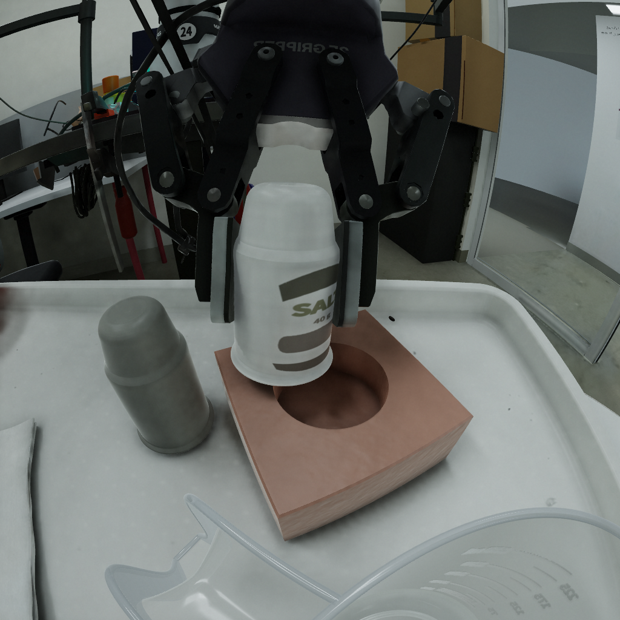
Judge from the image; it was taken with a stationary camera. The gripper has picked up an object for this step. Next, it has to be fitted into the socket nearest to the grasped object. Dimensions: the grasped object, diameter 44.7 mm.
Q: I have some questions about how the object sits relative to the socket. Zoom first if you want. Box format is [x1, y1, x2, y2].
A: [120, 110, 490, 480]
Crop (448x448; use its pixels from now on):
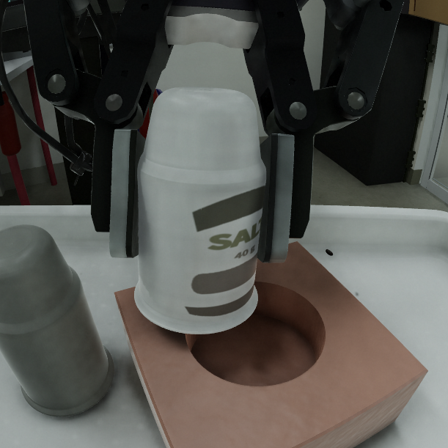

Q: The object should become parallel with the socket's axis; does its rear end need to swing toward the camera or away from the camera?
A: Toward

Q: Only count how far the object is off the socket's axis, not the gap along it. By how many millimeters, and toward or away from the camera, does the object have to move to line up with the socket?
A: 12 mm toward the camera.

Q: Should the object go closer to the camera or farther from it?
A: Closer

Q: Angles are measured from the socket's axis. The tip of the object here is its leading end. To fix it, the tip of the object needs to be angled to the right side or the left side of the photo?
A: It needs to be angled to the right side.

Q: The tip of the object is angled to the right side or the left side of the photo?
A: It is angled to the left side.
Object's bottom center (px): (196, 296)
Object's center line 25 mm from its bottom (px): (198, 235)
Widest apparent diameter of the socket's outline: 140 px
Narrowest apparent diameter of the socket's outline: 104 px
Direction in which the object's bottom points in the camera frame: [-0.08, 0.88, 0.46]
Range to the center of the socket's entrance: 13.1 cm
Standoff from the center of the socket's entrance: 4 mm
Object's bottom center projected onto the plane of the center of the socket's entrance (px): (196, 304)
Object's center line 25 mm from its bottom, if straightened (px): (192, 240)
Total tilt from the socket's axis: 8°
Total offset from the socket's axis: 24 mm
